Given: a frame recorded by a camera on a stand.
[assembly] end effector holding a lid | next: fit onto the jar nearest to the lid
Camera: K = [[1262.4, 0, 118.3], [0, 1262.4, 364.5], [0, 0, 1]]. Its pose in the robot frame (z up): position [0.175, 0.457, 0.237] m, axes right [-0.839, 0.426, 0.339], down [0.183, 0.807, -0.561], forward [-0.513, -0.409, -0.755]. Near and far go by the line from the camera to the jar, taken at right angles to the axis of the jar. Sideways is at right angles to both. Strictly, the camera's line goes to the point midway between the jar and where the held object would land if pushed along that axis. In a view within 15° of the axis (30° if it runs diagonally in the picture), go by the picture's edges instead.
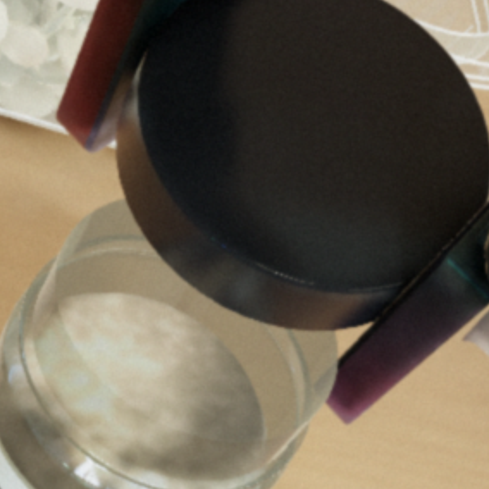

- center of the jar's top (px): [201, 311]
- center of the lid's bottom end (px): [288, 169]
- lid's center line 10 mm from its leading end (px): [319, 124]
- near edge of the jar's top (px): [136, 410]
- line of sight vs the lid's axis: 38 degrees
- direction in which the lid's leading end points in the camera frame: [-0.23, 0.38, 0.90]
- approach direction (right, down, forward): [-0.34, 0.56, 0.75]
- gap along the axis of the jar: 9 mm
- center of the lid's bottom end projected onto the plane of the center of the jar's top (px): [257, 216]
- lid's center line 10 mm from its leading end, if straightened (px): [326, 110]
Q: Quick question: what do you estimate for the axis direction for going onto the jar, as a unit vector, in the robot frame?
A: [0.00, 0.00, -1.00]
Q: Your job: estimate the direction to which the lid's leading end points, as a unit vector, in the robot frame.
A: [-0.20, -0.16, -0.97]
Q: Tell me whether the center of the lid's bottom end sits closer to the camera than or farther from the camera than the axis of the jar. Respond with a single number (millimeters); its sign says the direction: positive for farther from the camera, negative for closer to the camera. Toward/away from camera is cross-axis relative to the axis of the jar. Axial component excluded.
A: 20
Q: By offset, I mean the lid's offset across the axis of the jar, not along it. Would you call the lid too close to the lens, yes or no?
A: No
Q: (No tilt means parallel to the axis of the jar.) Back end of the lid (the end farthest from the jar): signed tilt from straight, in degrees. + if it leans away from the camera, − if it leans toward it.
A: -15°
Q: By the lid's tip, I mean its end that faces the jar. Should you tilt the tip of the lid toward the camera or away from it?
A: toward
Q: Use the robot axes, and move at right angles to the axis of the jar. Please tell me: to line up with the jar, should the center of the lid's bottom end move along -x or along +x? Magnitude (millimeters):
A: 16 mm +x
